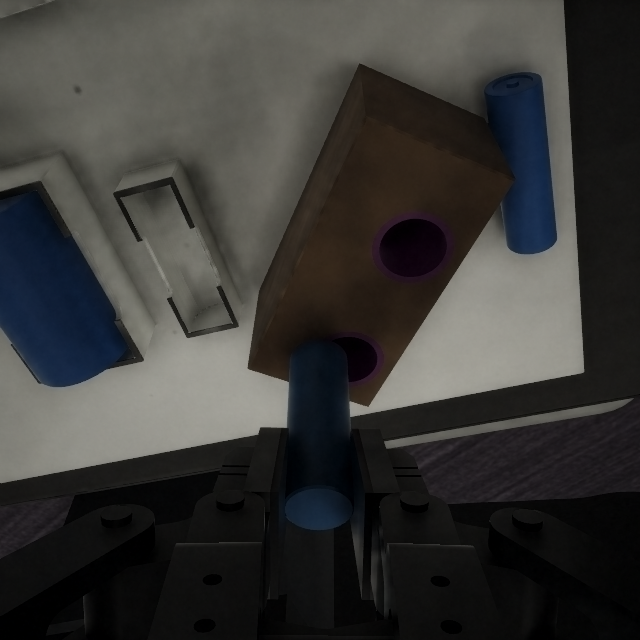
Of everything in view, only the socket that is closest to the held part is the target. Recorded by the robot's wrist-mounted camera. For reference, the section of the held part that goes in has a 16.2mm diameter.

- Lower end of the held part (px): x=318, y=359
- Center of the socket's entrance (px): x=347, y=360
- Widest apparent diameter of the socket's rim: 59 px
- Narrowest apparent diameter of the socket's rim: 45 px
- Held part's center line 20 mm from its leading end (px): x=318, y=411
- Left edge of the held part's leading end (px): x=290, y=360
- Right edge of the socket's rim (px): x=377, y=360
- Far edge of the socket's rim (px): x=347, y=382
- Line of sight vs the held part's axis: 41.2°
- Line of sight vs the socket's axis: 40.6°
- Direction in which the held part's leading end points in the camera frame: [-0.01, -0.61, 0.79]
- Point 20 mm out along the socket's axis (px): x=349, y=410
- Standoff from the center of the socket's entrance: 2.0 mm

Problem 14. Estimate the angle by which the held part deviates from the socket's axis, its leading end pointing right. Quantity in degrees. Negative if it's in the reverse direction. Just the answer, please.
-1.0

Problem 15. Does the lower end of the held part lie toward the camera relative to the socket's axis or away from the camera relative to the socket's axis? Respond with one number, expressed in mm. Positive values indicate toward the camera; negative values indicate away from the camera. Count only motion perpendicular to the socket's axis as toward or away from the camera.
1.9

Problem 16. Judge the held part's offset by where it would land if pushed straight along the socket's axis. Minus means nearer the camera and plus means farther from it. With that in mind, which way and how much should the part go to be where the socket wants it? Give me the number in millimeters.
+1.9 mm
